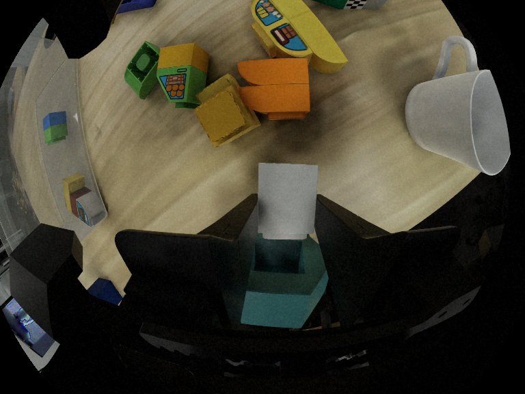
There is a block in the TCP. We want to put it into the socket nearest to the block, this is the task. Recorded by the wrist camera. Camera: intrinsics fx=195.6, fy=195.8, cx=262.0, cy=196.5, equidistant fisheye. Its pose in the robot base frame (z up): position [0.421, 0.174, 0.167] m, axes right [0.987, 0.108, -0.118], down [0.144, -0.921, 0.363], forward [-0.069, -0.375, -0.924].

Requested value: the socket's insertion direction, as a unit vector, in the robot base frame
[0.10, -0.99, 0.00]
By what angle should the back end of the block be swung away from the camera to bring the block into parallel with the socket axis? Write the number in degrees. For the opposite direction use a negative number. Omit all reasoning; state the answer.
-11
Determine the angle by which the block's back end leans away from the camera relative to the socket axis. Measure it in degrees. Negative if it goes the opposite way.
11
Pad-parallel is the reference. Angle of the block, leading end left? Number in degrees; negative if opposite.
1
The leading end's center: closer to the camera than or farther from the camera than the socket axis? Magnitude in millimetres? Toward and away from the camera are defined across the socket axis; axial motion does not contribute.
3.8 mm farther
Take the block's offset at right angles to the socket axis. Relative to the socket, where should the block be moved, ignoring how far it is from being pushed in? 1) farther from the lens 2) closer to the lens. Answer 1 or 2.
2
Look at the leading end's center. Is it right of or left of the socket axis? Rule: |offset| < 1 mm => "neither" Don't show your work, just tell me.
right
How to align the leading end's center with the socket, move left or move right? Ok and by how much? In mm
3.2 mm left
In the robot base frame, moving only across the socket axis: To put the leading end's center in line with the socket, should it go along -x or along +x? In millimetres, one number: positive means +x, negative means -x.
-3.2
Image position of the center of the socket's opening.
(277, 254)
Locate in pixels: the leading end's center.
(283, 231)
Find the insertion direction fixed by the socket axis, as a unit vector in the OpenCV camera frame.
[-0.01, 0.93, 0.37]
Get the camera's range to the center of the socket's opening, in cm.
13.2 cm
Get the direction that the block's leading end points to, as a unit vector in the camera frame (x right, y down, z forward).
[-0.02, 0.98, 0.18]
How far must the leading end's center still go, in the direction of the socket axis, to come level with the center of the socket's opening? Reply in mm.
15.9 mm
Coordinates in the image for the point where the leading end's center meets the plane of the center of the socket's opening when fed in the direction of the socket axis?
(282, 251)
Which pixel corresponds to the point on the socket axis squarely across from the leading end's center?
(278, 234)
